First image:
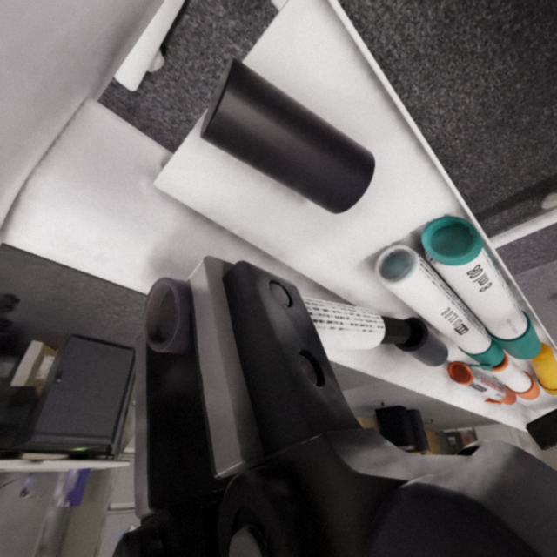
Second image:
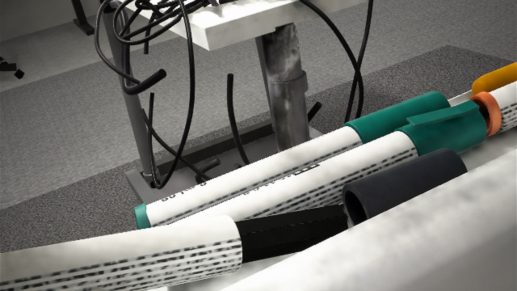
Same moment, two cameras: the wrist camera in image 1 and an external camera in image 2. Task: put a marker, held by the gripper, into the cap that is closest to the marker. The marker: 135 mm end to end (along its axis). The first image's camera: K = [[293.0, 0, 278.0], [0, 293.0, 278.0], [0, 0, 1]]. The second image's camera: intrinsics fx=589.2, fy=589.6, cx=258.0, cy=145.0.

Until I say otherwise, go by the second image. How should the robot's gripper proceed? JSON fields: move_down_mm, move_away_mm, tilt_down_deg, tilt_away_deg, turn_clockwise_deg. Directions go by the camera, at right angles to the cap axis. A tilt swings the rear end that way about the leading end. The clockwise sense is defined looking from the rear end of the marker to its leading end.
{"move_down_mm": -1.3, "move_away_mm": 2.6, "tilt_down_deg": 10, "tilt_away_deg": 12, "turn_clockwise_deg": 0}
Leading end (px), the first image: [398, 331]
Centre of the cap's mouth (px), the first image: [409, 333]
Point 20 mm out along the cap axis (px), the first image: [394, 322]
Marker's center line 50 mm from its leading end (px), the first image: [353, 327]
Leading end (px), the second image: [337, 223]
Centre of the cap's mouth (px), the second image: [357, 211]
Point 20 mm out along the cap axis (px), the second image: [305, 232]
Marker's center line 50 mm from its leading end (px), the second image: [195, 250]
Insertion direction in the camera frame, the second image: [0.91, -0.33, 0.25]
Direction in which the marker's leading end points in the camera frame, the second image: [0.91, -0.11, 0.40]
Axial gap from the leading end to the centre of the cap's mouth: 9 mm
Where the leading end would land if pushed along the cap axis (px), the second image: [361, 213]
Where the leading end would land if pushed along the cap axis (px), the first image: [404, 336]

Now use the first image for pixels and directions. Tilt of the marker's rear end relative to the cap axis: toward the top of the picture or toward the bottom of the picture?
Down

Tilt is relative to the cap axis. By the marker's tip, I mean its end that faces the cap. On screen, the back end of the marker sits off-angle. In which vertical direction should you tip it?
Up
